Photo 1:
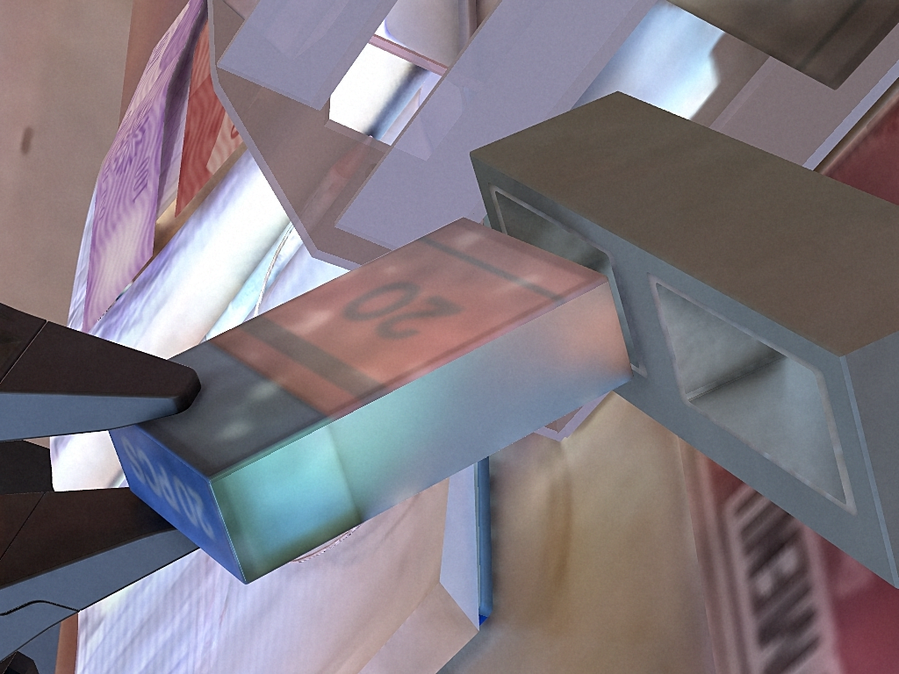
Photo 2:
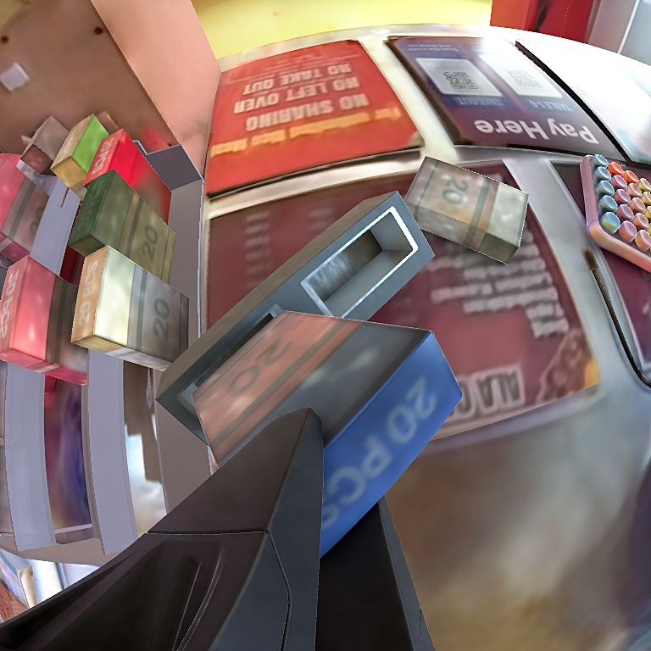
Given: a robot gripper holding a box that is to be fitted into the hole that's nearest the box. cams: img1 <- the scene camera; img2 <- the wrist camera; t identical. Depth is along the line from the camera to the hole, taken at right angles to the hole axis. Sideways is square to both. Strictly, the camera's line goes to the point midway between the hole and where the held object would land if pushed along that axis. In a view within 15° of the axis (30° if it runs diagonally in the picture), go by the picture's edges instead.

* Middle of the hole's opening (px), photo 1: (563,275)
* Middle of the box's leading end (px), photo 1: (545,294)
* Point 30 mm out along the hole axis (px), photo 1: (429,333)
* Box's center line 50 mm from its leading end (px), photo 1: (329,403)
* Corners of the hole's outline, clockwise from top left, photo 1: (494,189), (608,254), (640,369), (525,293)
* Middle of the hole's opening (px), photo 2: (243,371)
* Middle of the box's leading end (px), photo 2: (253,370)
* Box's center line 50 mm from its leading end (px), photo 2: (301,406)
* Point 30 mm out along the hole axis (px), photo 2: (256,397)
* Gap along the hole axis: 6.3 mm
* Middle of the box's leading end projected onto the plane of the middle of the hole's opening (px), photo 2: (251,365)
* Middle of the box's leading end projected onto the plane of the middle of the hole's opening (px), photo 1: (572,282)
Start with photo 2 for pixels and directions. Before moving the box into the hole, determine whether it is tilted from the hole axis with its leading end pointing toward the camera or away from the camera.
Away
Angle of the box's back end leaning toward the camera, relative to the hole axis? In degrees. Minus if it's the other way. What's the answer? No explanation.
+2
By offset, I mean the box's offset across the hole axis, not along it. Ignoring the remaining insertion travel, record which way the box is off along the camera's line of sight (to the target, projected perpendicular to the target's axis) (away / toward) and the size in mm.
Toward, 0.9 mm
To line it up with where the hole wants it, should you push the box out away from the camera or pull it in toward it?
Push out
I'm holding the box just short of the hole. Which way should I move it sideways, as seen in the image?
Left.
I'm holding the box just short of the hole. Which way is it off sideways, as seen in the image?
Right.
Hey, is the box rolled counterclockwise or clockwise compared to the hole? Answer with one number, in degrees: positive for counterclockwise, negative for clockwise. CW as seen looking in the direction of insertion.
-2
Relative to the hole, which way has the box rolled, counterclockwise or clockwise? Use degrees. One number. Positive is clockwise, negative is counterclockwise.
+2
